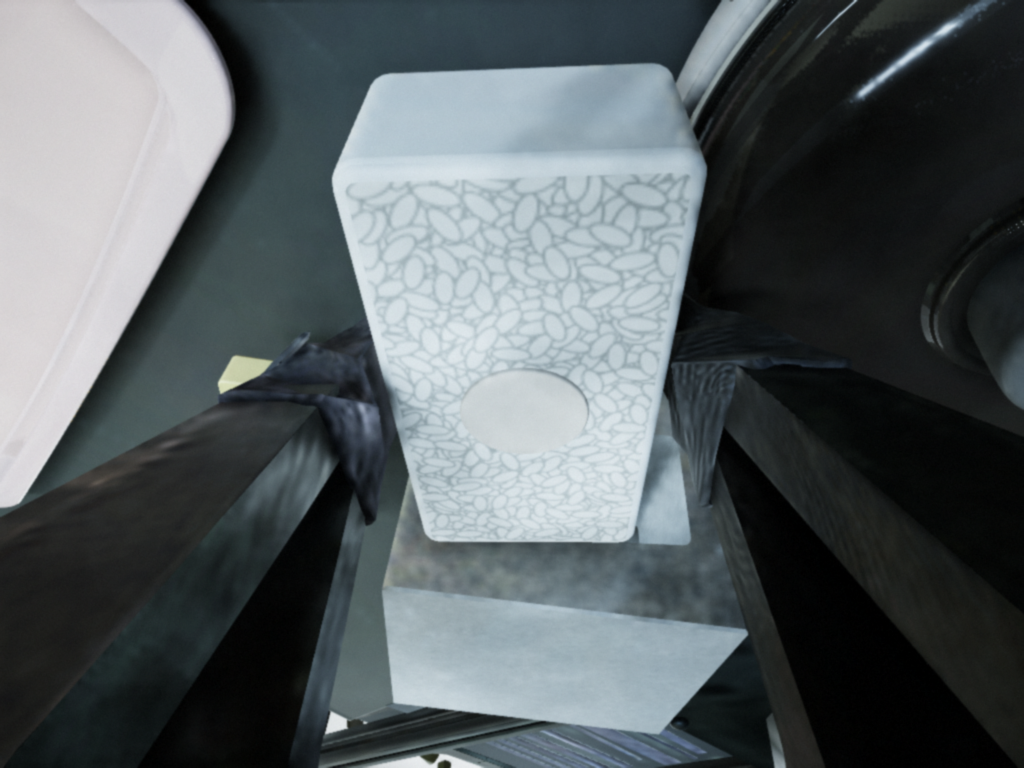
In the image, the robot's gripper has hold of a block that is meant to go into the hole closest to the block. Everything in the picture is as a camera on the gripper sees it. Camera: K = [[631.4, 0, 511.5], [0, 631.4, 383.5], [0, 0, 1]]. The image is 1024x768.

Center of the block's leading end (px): (530, 489)
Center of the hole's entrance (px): (588, 477)
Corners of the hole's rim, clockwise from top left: (497, 414), (677, 437), (692, 550), (483, 524)
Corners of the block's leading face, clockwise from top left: (442, 440), (619, 438), (632, 545), (429, 545)
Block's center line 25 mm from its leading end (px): (526, 400)
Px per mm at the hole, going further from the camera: 3.7
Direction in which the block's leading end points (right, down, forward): [0.05, 0.68, 0.73]
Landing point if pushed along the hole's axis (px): (523, 520)

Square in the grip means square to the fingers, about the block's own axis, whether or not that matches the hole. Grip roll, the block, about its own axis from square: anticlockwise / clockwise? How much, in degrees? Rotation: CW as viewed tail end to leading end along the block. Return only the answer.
2° clockwise

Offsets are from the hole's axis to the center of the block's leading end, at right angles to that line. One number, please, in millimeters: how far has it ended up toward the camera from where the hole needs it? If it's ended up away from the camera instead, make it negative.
+14.8 mm

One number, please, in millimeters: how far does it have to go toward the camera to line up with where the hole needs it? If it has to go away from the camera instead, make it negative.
-14.8 mm

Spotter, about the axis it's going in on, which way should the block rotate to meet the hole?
Clockwise

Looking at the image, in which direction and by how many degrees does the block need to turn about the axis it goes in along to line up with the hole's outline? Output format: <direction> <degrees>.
clockwise 3

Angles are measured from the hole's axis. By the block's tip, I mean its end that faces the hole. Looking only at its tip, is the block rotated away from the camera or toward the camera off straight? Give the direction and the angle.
Away from the camera, 3°
